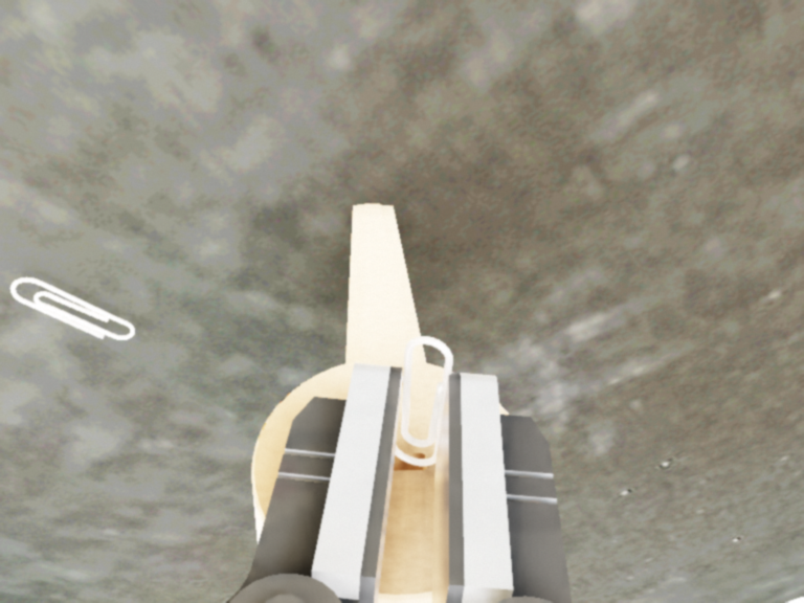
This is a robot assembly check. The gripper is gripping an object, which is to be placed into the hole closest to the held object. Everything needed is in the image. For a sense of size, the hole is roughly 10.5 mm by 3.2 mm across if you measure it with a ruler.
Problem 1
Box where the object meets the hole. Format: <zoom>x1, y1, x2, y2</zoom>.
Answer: <zoom>310, 320, 490, 500</zoom>
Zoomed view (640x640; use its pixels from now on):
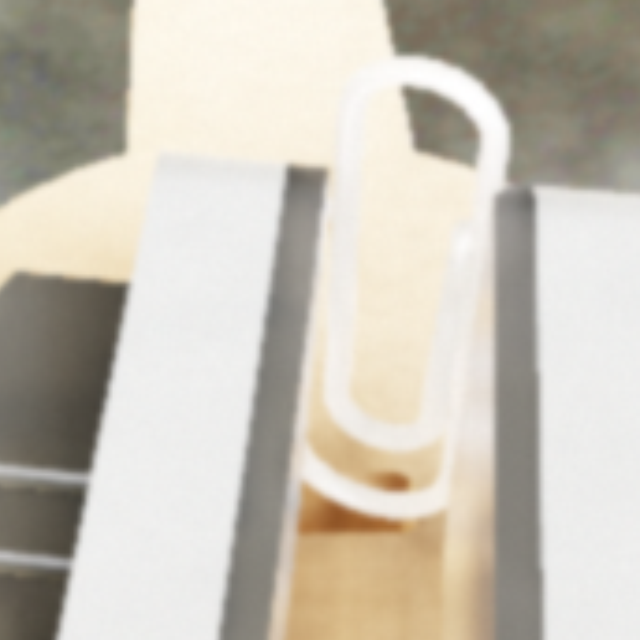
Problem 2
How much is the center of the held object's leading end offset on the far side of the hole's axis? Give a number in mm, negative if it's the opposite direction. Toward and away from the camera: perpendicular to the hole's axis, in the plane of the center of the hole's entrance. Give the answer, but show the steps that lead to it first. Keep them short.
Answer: Leading end at (366, 507), hole at (302, 503)
Gap along the axis ≈ 0.8 mm
Pushed straight in, it lands at (364, 518)
Its miss has a component of 5.5 px toward the camera
Scale that way ≈ 18.77 px/mm
Offset = 5.5 / 18.77 = 0.3 mm
Answer: -0.3
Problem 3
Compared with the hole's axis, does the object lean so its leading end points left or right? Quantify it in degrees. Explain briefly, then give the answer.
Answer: Leading end at (366, 507)
20 mm back along its center line: (398, 218)
If it were straight, that would be at (409, 216)
The difference has a component of 10.4 px left
At about 25.28 px/mm, that's 10.4 / 25.28 = 0.4 mm
Its tail end leans asin(0.4 / 20) = 1° that way, so its leading end points right
Answer: 1° right
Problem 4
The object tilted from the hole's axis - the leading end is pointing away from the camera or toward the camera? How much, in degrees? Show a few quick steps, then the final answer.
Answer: If it were straight, the object would be seen about 35° from end-on
It's seen about 34° from end-on
Its tail end leans 35 - 34 = 1° toward the camera, so its leading end points away from the camera
Answer: 1° away
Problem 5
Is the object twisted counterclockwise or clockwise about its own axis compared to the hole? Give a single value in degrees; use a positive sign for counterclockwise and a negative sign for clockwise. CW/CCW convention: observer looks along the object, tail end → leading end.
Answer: -22
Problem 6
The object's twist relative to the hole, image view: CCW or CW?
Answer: CW
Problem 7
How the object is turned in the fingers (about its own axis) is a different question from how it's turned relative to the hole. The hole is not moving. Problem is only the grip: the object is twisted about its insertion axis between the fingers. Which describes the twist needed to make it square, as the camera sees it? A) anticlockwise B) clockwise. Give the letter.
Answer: A
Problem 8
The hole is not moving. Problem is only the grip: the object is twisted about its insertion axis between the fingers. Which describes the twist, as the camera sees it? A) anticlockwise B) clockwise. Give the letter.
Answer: B
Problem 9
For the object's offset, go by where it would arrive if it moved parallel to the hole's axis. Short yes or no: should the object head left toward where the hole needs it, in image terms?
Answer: Yes
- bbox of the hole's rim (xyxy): [184, 471, 419, 535]
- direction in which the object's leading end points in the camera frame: [-0.06, 0.71, 0.70]
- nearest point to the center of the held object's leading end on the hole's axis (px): (303, 492)
